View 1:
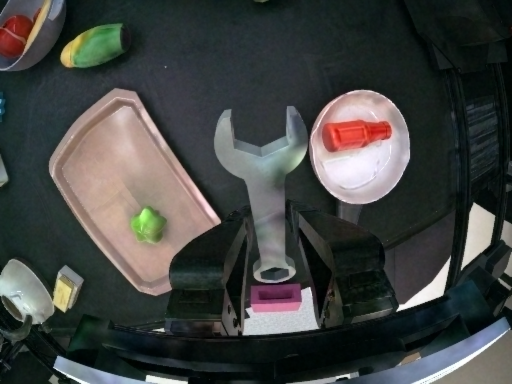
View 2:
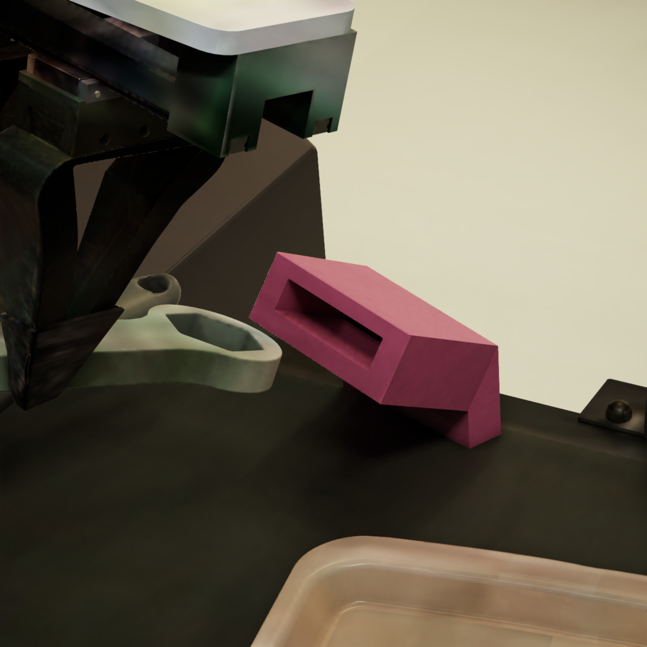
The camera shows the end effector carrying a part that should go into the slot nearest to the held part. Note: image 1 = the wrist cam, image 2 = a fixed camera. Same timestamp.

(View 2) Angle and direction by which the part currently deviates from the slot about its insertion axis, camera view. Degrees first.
3.0° counterclockwise
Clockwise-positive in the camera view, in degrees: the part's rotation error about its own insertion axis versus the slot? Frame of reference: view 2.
-3.0°
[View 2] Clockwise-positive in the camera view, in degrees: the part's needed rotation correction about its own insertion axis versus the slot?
3.0°
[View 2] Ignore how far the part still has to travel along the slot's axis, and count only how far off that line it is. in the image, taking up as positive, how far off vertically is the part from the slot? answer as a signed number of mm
-8.3 mm
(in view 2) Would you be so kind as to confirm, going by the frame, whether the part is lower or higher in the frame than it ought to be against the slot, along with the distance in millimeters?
Lower, 8.3 mm
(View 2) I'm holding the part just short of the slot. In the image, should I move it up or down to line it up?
up
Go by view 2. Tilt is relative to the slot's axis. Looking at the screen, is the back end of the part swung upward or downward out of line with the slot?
downward
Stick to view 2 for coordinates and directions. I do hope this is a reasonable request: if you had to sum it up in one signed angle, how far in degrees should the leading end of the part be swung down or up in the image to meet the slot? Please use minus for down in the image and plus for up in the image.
-5.0°
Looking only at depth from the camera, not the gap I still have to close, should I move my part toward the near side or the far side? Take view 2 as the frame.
Toward the near side.
